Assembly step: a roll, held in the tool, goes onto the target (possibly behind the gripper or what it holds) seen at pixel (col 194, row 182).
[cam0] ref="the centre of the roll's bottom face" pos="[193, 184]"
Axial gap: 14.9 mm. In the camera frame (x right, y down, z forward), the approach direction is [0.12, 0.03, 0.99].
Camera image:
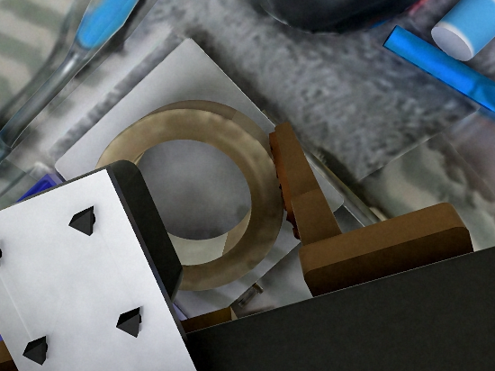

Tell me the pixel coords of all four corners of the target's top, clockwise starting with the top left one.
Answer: [50, 164], [188, 34], [348, 200], [200, 333]

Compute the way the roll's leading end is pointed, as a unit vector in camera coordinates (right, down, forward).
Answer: [0.22, -0.23, 0.95]

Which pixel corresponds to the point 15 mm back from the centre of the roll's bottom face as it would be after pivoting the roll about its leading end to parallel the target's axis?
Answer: [191, 185]

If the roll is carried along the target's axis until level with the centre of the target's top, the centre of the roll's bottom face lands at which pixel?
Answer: [196, 183]

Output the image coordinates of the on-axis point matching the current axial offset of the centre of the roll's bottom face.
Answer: [192, 183]

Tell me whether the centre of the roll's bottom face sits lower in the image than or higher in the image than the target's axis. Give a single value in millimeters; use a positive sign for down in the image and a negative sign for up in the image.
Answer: +0.5

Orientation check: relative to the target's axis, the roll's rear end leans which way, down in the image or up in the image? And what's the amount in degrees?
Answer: Down, 14.7°

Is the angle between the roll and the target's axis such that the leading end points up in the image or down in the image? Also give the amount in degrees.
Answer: Up, 14.7°

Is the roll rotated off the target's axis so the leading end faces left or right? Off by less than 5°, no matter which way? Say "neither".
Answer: Right

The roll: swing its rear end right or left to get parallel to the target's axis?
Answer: Right

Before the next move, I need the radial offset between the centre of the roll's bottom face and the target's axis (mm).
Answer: 0.7 mm
